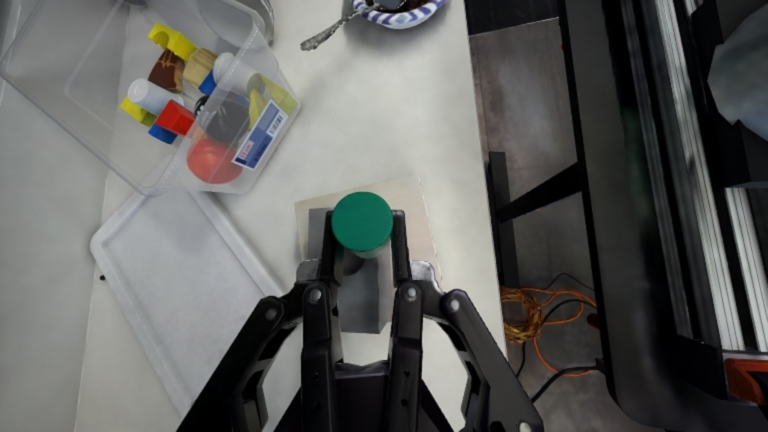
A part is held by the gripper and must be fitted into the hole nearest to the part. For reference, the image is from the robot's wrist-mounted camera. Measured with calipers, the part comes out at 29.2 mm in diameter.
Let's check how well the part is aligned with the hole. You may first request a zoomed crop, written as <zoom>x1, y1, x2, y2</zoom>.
<zoom>300, 170, 460, 330</zoom>
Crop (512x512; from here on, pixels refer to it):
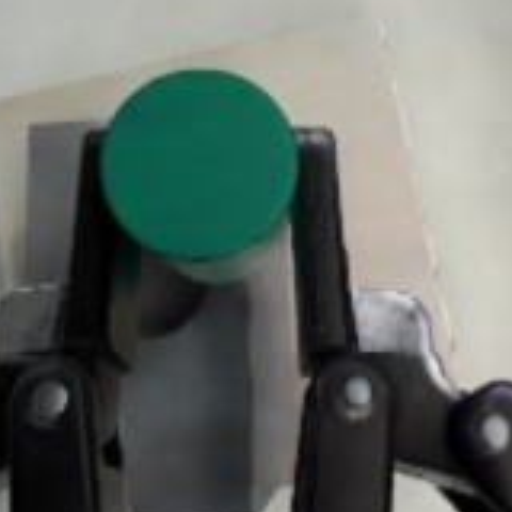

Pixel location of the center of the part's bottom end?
(217, 217)

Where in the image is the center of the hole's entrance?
(142, 266)

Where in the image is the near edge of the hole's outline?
(211, 270)

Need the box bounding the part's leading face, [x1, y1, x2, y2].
[152, 154, 282, 283]

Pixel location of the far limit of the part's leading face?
(152, 213)

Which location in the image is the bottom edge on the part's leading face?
(213, 283)

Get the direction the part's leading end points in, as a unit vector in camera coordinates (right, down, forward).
[-0.02, 0.23, 0.97]

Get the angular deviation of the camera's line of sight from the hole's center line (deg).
21 degrees

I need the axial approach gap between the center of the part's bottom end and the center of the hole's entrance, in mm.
5 mm

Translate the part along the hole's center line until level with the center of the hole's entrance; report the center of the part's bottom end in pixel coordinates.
(223, 218)

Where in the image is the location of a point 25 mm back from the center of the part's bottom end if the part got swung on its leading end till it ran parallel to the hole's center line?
(182, 211)

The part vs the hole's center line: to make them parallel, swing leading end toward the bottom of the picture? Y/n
no

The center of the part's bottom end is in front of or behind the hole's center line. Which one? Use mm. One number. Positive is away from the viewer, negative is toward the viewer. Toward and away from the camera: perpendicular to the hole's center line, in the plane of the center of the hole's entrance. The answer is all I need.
-19

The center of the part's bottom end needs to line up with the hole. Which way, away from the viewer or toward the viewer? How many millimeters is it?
away, 19 mm

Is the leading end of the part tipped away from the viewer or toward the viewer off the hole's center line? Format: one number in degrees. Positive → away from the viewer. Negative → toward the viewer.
13

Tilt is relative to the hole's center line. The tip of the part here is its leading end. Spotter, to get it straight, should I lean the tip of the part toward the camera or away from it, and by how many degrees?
Toward the camera, 13°
